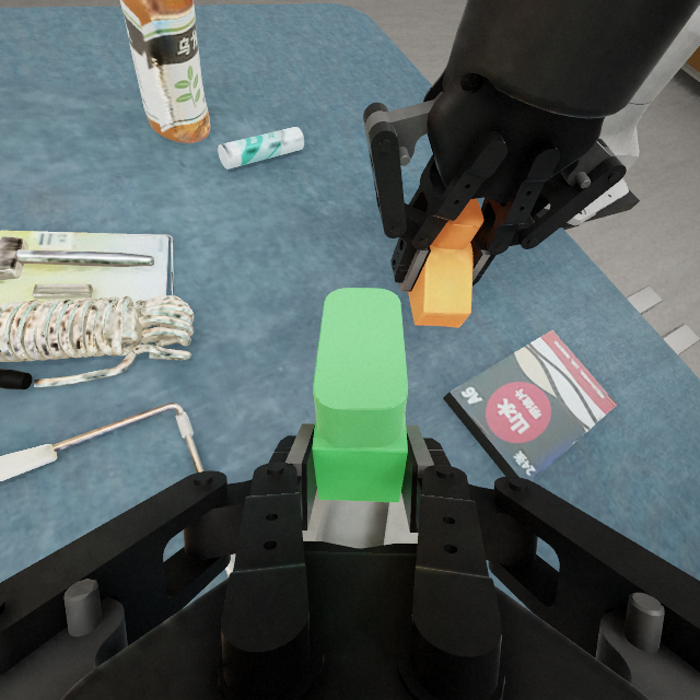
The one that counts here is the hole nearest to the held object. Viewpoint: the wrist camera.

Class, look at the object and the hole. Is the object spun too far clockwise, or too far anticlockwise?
anticlockwise
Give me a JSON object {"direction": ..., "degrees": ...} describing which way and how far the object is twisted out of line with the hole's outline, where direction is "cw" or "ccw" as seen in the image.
{"direction": "ccw", "degrees": 9}
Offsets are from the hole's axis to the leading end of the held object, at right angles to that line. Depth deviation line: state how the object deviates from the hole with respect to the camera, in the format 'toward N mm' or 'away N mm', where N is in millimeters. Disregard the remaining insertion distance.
toward 13.0 mm
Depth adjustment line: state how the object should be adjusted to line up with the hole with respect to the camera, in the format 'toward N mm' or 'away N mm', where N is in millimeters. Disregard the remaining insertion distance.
away 13.0 mm
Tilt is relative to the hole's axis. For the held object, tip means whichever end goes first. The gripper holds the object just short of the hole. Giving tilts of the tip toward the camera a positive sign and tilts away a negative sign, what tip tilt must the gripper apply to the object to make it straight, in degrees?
+5°
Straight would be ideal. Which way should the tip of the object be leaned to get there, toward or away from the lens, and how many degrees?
Toward the lens, 5°
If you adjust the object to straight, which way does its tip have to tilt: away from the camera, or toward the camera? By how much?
Toward the camera, 5 degrees
